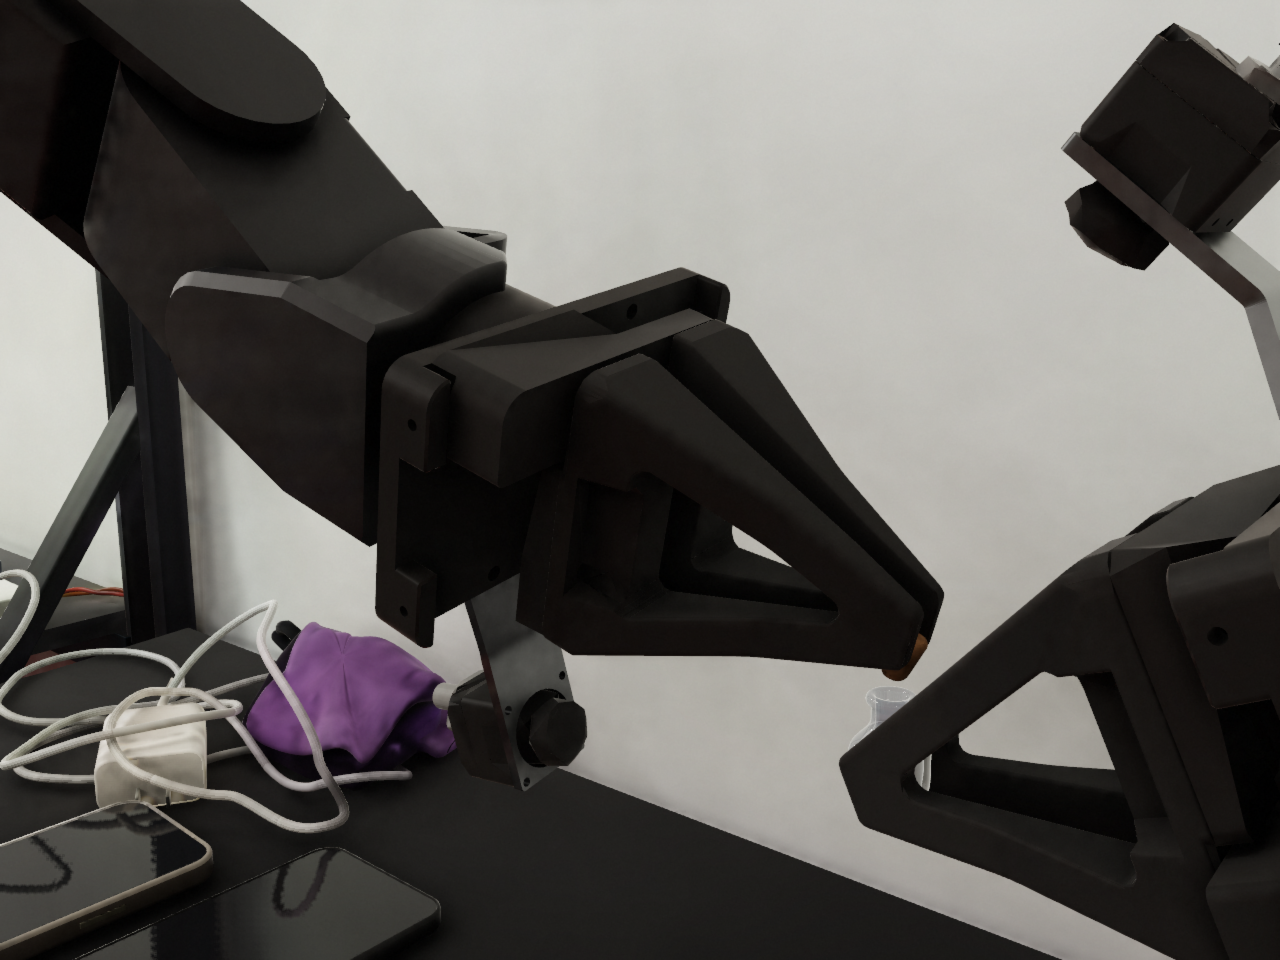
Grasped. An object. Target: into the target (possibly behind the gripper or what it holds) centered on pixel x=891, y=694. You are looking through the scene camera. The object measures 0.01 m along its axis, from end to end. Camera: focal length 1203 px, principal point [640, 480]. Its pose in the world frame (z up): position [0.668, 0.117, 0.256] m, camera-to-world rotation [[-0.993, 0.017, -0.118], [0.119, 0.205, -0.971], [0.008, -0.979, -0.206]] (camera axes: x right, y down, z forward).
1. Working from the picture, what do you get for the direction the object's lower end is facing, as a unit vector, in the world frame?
[0.23, -0.21, -0.95]
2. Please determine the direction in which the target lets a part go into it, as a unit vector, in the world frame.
[0.00, 0.00, -1.00]
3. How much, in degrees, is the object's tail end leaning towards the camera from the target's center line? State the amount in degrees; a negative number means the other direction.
+7
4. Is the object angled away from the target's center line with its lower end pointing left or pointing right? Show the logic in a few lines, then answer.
Lower end at [892, 675]
10 mm back along its center line: [909, 633]
If it were straight, that would be at [895, 628]
The difference has a component of 14.7 px right
At about 5.15 px/mm, that's 14.7 / 5.15 = 2.9 mm
Its tail end leans asin(2.9 / 10) = 17° that way, so its lower end points left
Answer: left
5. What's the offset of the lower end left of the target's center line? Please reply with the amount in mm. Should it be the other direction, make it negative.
+0.1
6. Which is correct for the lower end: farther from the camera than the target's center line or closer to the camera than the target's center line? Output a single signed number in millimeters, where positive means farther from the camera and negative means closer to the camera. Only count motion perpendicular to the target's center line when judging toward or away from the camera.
-0.6
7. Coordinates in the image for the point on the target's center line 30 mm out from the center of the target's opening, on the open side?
[899, 551]
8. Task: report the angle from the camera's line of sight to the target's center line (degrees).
69°
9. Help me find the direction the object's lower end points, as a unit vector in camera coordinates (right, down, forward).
[-0.26, 0.89, 0.37]
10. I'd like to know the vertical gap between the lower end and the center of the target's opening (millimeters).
4.3 mm
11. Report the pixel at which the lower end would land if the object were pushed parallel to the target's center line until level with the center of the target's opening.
[891, 695]
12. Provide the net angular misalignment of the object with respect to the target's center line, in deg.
18°
